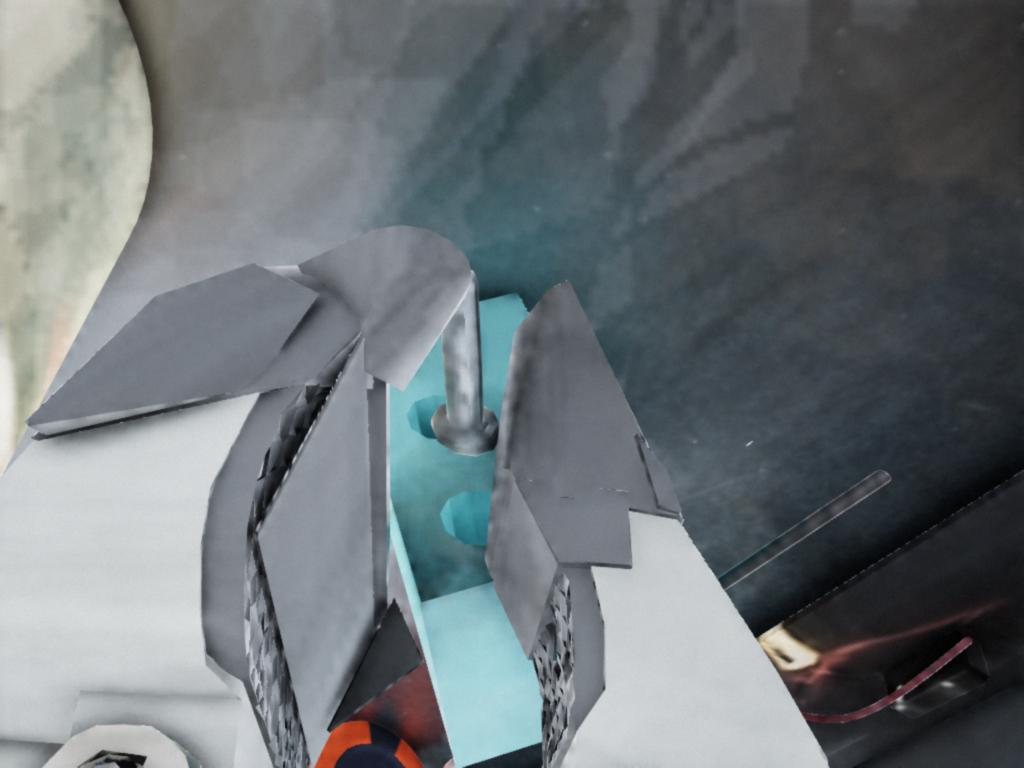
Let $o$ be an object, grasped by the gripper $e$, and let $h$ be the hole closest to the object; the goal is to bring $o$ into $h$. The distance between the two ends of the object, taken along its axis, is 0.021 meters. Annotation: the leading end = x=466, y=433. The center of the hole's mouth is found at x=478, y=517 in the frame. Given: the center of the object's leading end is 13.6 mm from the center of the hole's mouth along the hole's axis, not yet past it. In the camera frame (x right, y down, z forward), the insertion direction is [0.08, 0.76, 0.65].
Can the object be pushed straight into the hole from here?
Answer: No. Swing the object's back end 4° left, pivoting on its leading end. Then guide it straight in.
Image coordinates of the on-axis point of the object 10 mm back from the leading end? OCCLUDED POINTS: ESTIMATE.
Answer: x=462, y=363
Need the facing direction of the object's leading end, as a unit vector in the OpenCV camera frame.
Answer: [0.01, 0.75, 0.66]
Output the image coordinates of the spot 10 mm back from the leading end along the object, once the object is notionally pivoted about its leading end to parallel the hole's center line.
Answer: x=456, y=362
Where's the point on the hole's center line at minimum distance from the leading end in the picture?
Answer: x=466, y=432
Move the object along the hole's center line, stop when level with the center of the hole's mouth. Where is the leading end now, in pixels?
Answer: x=479, y=517
